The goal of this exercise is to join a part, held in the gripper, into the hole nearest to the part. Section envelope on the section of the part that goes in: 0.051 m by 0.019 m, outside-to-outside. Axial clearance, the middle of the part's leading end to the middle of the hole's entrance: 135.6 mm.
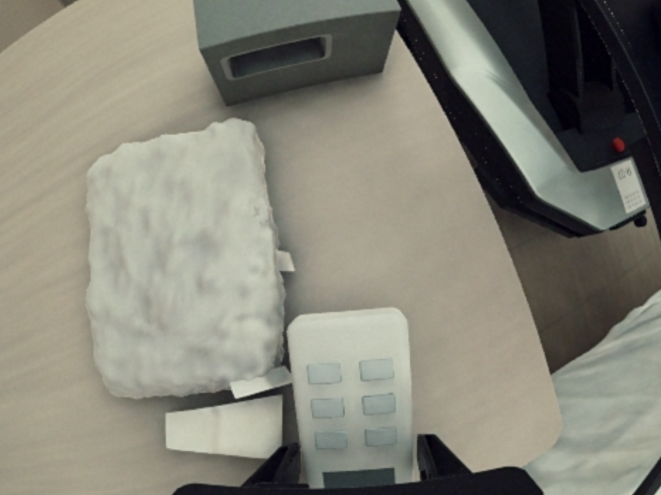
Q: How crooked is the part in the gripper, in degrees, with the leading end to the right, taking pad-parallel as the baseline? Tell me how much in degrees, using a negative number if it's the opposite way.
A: 0
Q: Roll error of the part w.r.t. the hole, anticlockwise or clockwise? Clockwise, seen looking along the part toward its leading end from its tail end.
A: anticlockwise
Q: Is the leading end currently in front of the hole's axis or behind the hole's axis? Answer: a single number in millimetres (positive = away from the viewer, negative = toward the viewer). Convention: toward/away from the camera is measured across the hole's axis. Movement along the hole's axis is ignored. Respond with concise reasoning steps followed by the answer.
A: Leading end at x=346, y=313, hole at x=277, y=57
Gap along the axis ≈ 135.6 mm
Pushed straight in, it lands at x=276, y=50
Its miss has a component of 6.8 px toward the viewer
Scale that way ≈ 1.08 px/mm
Offset = 6.8 / 1.08 = 6.3 mm
=> -6.3
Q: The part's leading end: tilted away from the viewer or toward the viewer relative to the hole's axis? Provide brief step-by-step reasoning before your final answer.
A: If it were straight, the part would be seen about 95° from end-on
It's seen about 99° from end-on
Its tail end leans 99 - 95 = 4° away from the viewer, so its leading end points toward the viewer
=> toward
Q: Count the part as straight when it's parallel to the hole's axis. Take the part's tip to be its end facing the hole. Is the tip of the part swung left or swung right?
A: It's swung right.
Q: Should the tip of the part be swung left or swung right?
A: It should be swung left.
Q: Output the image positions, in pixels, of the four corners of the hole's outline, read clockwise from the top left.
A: x=225, y=58, x=326, y=35, x=325, y=57, x=233, y=79
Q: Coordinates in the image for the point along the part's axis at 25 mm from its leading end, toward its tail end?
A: x=350, y=368
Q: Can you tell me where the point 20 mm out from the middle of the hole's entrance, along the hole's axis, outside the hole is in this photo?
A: x=285, y=86
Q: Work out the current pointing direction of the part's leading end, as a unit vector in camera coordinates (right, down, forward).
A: [-0.09, -1.00, 0.02]
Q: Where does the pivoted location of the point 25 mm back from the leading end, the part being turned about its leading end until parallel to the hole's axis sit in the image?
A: x=360, y=367
